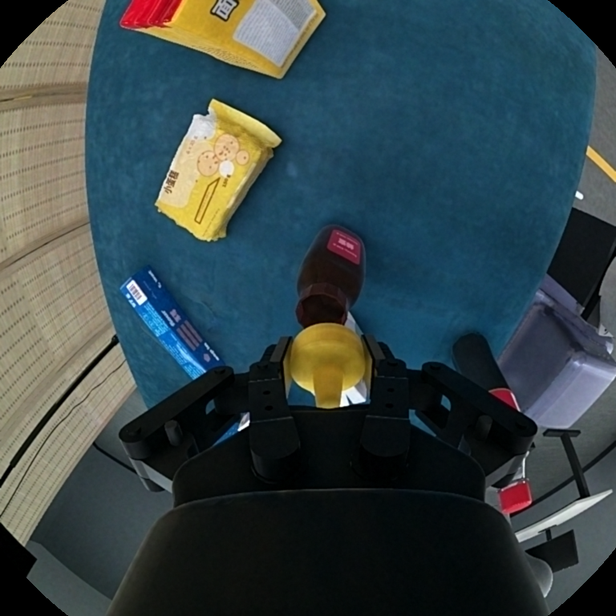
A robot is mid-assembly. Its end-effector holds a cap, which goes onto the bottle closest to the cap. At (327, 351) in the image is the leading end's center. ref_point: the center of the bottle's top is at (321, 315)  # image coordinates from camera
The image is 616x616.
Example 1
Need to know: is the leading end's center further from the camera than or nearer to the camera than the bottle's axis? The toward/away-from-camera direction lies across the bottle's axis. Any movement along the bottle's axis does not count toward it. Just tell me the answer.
Further
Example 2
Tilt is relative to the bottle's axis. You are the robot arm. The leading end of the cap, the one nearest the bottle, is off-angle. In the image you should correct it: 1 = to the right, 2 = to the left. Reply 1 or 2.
1
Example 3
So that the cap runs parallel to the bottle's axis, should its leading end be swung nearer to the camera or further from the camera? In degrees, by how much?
0°
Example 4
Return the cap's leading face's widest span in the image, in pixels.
71
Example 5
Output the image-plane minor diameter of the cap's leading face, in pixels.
52
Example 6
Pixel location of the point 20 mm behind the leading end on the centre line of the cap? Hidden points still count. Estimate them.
(327, 376)
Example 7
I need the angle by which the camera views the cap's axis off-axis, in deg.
42
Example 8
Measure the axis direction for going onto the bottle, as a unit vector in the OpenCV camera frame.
[0.18, -0.52, 0.83]
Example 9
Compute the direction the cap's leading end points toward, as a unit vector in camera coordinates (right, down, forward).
[0.04, -0.55, 0.84]
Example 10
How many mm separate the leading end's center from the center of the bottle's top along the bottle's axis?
31.4 mm
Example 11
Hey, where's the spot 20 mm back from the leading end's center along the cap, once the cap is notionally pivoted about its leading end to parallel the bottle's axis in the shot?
(322, 375)
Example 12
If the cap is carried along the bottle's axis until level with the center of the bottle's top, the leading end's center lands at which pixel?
(333, 320)
